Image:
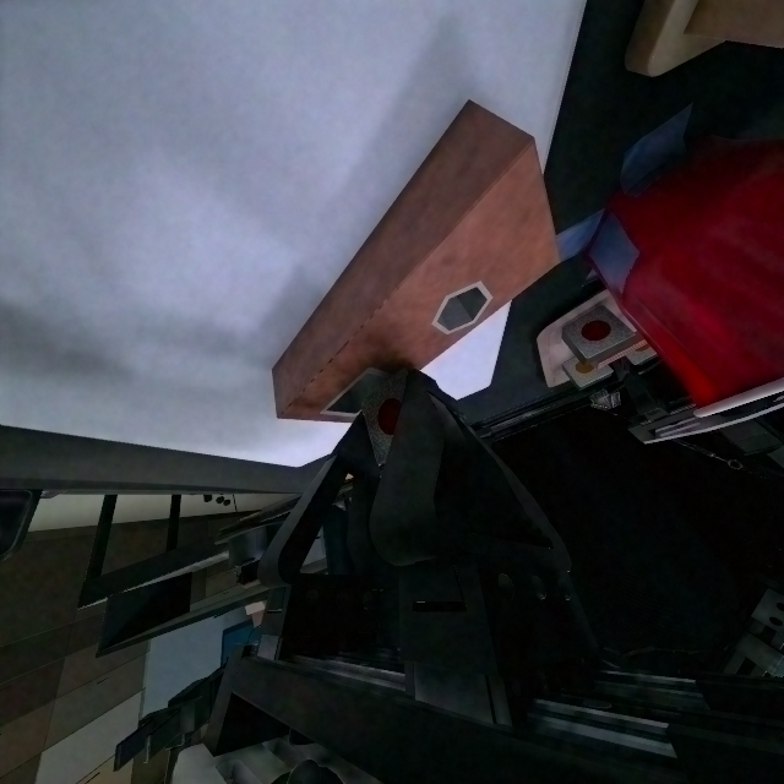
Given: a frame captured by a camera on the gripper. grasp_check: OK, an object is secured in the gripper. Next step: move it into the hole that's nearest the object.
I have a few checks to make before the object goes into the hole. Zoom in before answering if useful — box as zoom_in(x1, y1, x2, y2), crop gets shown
zoom_in(320, 300, 510, 490)
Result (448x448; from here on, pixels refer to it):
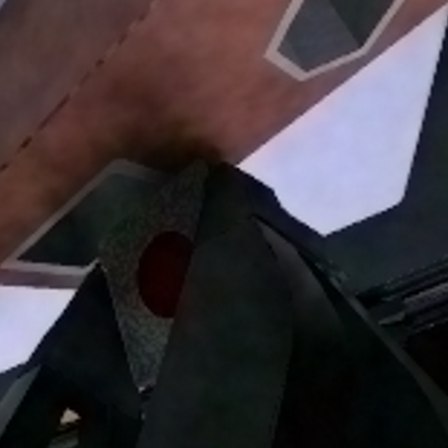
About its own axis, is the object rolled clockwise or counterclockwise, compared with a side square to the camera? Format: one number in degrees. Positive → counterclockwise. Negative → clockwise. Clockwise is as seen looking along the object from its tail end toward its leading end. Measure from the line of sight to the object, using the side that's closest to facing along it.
33
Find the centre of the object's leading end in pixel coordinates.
[172, 206]
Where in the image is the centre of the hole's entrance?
[97, 226]
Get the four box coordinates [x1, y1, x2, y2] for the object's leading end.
[94, 153, 252, 246]
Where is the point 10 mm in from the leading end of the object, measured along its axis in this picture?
[186, 242]
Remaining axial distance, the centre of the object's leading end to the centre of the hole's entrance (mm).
2.2 mm
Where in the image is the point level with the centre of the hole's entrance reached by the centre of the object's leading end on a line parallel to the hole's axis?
[169, 198]
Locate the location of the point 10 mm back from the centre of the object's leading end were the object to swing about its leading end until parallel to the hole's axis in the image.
[185, 241]
